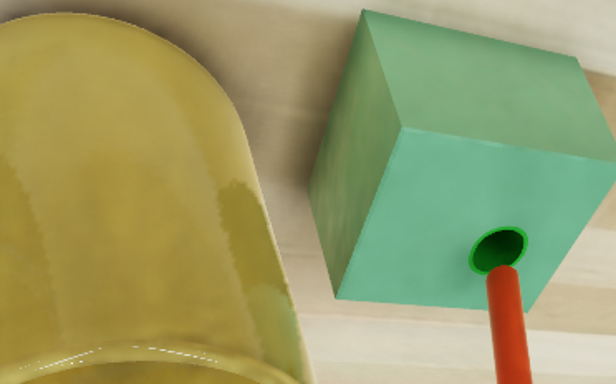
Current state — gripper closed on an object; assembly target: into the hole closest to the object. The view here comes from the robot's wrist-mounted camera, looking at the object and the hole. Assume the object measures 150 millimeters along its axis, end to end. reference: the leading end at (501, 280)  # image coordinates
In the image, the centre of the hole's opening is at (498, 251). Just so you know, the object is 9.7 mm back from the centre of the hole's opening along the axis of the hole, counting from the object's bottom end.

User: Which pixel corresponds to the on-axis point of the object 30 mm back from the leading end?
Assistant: (511, 360)

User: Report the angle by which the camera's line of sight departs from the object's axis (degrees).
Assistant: 41°

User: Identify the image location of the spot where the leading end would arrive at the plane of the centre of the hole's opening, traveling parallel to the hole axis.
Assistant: (492, 253)

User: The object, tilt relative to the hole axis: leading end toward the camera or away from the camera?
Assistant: away

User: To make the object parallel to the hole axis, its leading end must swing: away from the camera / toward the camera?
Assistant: toward

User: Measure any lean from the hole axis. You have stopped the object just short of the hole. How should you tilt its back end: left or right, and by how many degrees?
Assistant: Right, 9°
